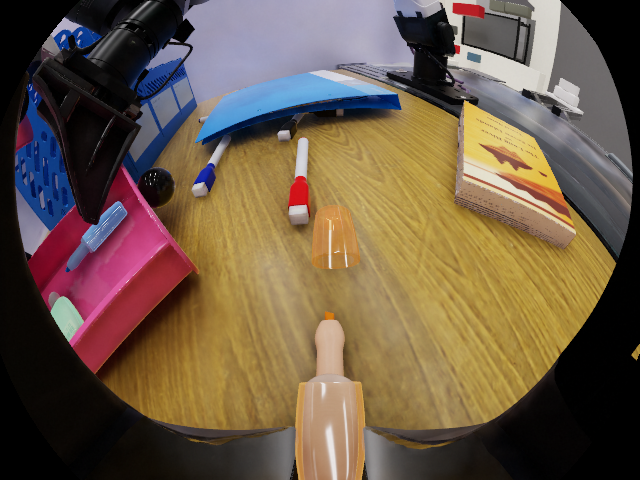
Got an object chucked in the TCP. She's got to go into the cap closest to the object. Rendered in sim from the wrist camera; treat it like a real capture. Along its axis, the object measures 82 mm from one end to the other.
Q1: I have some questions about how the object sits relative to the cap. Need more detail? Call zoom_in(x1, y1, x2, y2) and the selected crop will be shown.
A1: zoom_in(210, 220, 410, 420)
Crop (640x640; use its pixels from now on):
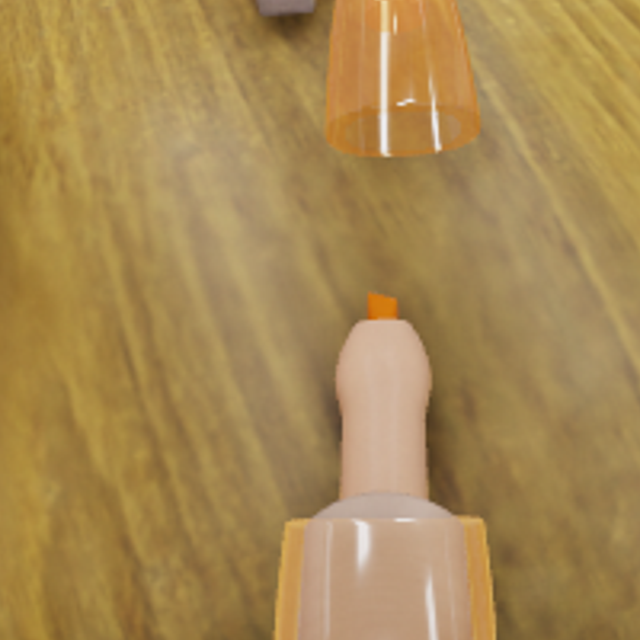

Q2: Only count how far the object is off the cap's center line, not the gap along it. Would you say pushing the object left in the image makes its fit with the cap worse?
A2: Yes

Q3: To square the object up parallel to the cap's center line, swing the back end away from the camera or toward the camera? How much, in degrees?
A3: 2° away

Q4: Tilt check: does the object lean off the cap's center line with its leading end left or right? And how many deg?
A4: 1° right

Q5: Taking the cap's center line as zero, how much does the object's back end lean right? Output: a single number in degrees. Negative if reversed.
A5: -1

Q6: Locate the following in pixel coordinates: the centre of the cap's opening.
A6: (402, 132)

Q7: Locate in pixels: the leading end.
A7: (381, 293)

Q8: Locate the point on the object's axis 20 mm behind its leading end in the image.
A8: (383, 426)

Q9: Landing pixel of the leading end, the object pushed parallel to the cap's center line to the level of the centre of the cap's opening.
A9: (376, 141)

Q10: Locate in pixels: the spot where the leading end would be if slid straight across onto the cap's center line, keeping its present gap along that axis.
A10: (411, 285)

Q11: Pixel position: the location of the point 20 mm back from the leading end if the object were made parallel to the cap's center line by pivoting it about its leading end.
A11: (386, 427)
